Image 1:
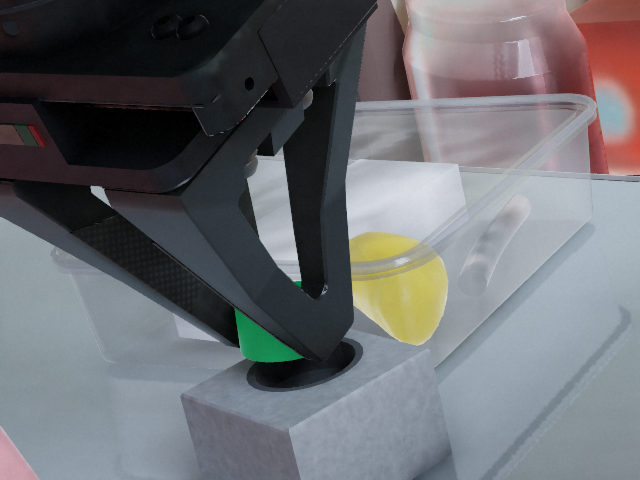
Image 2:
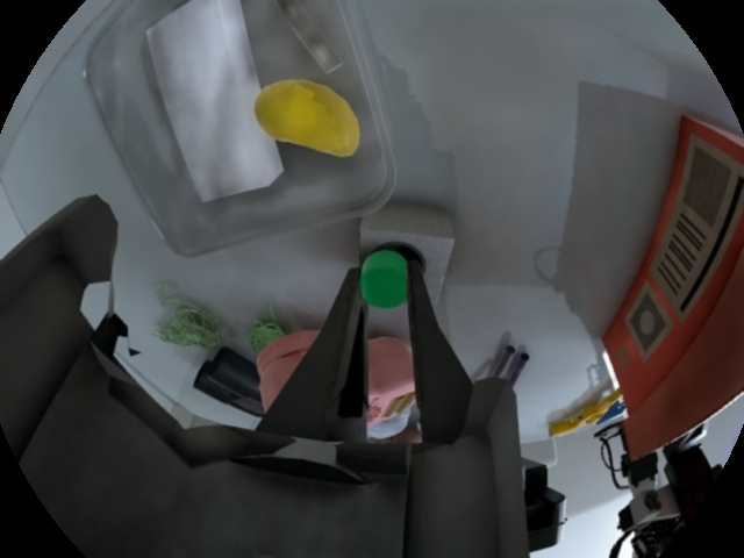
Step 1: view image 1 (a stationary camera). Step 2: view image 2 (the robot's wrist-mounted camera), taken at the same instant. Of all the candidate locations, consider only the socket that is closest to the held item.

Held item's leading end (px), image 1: (287, 345)
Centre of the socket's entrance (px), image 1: (304, 363)
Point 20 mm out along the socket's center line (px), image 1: (285, 282)
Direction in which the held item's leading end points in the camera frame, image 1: [0.12, 0.96, 0.27]
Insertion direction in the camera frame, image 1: [0.21, 0.92, 0.34]
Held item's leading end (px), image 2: (385, 271)
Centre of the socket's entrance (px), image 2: (396, 266)
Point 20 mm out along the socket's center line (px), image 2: (395, 300)
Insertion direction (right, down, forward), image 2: [0.09, -0.68, 0.73]
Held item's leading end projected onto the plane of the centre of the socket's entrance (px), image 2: (386, 266)
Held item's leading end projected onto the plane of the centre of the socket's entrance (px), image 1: (291, 360)
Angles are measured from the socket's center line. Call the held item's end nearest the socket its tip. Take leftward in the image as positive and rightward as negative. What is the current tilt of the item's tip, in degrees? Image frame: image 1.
6°
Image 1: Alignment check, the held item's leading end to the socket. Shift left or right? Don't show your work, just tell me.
Right
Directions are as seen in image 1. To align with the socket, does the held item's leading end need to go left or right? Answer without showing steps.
Right
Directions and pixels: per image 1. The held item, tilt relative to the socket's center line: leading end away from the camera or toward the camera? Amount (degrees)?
4° toward
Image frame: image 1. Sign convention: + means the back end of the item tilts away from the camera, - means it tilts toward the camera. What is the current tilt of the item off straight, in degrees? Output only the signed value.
+4
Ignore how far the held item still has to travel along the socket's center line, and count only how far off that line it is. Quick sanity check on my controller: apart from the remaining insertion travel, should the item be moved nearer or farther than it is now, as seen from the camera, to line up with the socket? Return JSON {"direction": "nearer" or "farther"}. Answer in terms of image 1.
{"direction": "nearer"}
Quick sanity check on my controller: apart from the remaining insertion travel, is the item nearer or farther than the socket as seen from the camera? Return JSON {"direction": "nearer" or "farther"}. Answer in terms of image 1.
{"direction": "farther"}
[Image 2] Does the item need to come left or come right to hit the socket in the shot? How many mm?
Right, 4.5 mm
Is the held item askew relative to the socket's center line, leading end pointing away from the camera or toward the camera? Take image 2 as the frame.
Away
